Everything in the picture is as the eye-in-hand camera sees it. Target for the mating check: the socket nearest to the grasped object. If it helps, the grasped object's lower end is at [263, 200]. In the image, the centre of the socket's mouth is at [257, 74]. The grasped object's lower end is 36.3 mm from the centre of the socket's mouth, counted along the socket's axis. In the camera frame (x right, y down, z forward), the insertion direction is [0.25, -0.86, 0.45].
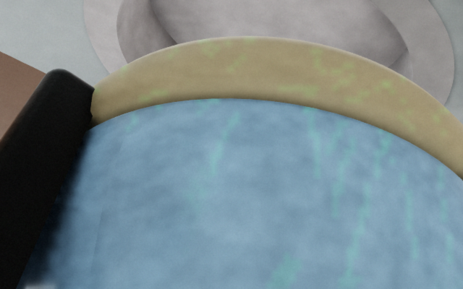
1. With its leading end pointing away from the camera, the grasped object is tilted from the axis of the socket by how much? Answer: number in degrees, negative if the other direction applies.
16
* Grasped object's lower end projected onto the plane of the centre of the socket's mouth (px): [303, 30]
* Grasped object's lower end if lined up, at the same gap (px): [215, 222]
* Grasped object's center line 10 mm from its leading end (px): [256, 254]
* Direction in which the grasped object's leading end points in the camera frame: [0.15, -0.71, 0.69]
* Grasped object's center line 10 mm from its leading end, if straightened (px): [249, 260]

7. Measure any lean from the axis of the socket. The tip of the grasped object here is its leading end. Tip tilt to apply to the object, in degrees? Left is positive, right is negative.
-4°

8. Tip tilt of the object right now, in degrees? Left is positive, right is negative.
+4°

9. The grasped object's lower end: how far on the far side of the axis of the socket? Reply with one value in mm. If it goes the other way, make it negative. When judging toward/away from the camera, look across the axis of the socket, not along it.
-18

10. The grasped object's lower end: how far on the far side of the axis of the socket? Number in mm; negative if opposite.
-18
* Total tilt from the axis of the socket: 17°
